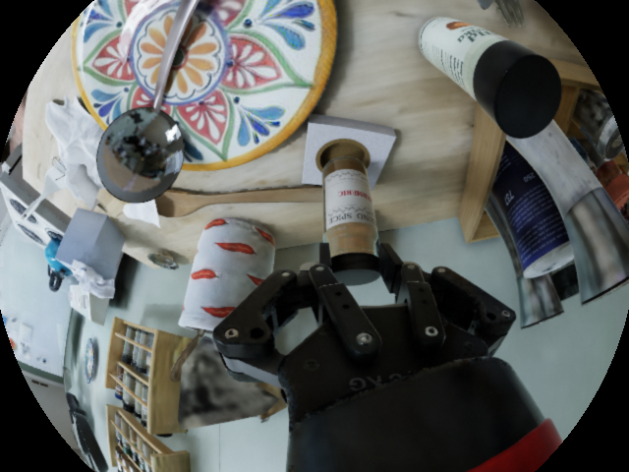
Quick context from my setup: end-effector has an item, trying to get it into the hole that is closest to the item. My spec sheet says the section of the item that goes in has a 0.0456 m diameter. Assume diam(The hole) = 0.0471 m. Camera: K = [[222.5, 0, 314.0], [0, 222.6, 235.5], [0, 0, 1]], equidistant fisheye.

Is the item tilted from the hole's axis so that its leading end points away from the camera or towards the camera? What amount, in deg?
towards, 2°
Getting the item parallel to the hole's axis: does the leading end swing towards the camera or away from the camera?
away
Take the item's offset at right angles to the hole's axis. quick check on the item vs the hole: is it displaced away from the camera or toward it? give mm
away from the camera, 9 mm
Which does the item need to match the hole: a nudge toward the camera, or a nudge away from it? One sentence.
It needs a nudge toward the camera.
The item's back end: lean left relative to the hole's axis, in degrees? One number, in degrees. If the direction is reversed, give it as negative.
-1
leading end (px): (344,172)
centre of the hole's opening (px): (343,160)
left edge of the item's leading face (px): (322,174)
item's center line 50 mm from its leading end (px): (348,211)
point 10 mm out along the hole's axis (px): (343,167)
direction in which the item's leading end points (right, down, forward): [0.01, -0.87, 0.49]
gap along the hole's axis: 7 mm
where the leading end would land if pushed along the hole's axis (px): (343,167)
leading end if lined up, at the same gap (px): (343,165)
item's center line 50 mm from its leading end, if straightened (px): (347,210)
